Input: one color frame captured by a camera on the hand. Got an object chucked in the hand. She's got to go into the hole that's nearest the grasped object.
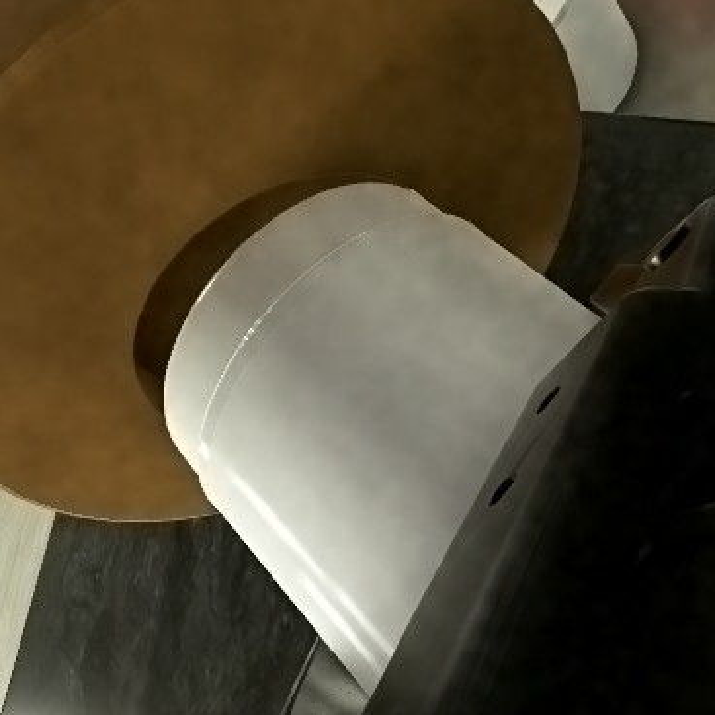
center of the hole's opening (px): (303, 325)
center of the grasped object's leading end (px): (311, 337)
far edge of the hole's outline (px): (349, 398)
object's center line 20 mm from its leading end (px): (376, 399)
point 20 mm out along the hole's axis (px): (346, 393)
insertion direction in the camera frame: [-0.48, -0.75, 0.46]
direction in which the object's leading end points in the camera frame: [-0.65, -0.64, 0.40]
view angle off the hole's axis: 51°
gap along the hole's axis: 0.67 cm
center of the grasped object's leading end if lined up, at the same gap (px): (317, 347)
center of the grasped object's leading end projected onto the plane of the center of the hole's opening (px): (297, 315)

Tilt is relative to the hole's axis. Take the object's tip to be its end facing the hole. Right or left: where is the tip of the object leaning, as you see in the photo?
left

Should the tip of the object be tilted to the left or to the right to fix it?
The tip should be tilted to the right.

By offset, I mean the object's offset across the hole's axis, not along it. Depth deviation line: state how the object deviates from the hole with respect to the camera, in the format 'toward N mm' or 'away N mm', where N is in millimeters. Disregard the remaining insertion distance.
toward 3.9 mm

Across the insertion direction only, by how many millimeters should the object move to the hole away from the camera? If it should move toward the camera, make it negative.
+3.9 mm
